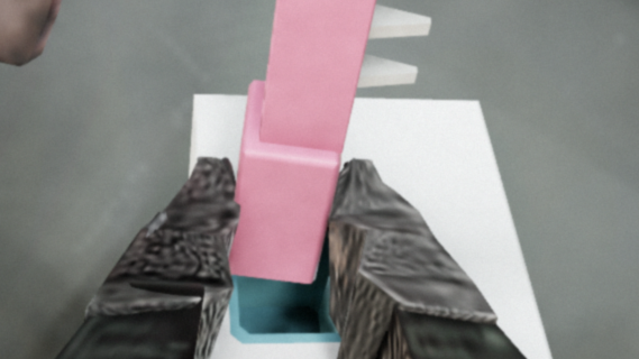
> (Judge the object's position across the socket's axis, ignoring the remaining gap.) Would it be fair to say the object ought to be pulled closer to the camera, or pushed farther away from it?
pulled
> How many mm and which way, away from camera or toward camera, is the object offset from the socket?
2.6 mm away from the camera.
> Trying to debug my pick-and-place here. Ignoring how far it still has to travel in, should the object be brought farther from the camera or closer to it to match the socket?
Closer
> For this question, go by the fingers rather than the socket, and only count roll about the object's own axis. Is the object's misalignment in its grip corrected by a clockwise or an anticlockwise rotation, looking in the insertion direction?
Anticlockwise
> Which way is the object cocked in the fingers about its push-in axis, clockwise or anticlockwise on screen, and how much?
clockwise, 5°
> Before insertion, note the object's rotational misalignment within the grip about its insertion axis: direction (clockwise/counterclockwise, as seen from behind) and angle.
Clockwise, 5°
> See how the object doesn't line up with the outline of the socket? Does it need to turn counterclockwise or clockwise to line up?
counterclockwise
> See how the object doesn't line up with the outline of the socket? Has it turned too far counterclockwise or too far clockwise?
clockwise
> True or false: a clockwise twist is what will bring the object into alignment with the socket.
False
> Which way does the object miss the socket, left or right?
left
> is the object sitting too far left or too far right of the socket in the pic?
too far left
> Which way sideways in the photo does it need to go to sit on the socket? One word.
right
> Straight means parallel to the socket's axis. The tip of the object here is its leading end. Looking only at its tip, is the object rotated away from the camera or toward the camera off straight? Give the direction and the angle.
Toward the camera, 5°
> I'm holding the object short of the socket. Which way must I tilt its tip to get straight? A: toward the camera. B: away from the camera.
B
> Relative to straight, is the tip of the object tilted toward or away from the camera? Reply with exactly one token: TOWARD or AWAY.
TOWARD
